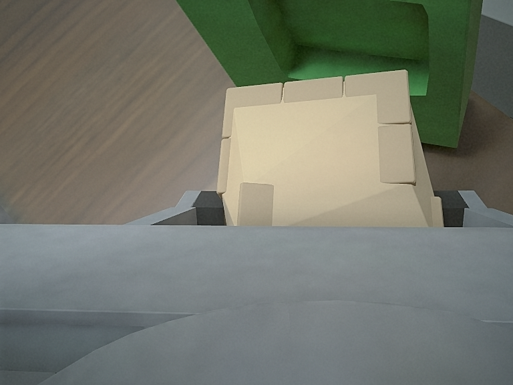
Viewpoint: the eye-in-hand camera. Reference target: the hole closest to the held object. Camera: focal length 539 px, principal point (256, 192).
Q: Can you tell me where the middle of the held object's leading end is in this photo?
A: (325, 126)
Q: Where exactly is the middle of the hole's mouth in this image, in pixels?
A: (342, 47)
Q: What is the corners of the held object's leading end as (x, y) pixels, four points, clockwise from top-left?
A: (225, 87), (407, 68), (407, 158), (266, 168)
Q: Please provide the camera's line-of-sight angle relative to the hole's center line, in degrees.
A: 61.0°
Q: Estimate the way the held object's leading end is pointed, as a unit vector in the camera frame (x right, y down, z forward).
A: [0.06, -0.91, 0.42]
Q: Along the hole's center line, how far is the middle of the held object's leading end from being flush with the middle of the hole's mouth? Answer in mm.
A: 29 mm
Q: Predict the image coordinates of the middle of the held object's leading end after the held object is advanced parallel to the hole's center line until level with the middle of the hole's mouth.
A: (347, 51)
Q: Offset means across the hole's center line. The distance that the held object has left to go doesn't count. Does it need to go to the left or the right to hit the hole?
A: left
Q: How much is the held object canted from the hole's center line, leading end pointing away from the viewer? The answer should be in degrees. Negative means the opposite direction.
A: +12.3
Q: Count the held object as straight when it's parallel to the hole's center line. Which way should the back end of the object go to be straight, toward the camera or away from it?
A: Away from the camera, by 12.3°.
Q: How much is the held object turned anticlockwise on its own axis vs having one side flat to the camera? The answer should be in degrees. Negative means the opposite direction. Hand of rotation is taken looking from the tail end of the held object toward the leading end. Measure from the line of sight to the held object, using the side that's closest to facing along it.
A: +7.7
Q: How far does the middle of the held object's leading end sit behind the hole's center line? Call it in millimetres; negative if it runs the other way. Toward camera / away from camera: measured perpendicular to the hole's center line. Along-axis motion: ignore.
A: +1
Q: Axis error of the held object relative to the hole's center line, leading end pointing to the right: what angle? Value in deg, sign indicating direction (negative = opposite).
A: -13.6
